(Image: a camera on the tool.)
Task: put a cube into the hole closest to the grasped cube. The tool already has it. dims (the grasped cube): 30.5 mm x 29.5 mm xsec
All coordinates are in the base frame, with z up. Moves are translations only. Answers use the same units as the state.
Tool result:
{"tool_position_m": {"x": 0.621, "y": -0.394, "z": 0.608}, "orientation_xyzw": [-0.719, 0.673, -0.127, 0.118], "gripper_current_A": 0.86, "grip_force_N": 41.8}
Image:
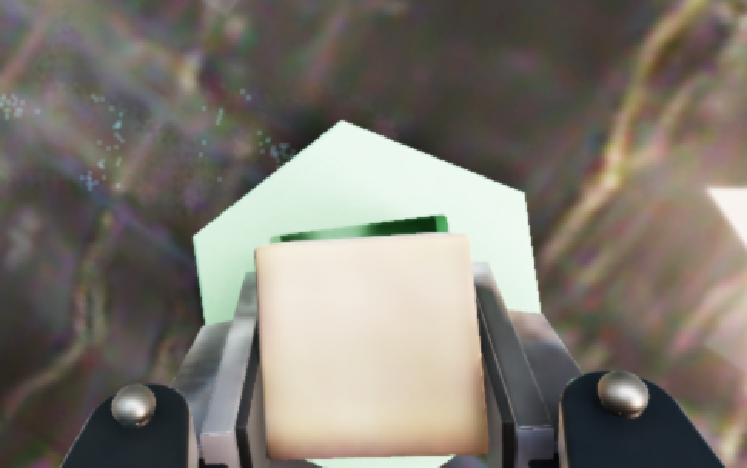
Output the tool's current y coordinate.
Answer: -0.394
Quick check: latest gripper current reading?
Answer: 0.86 A
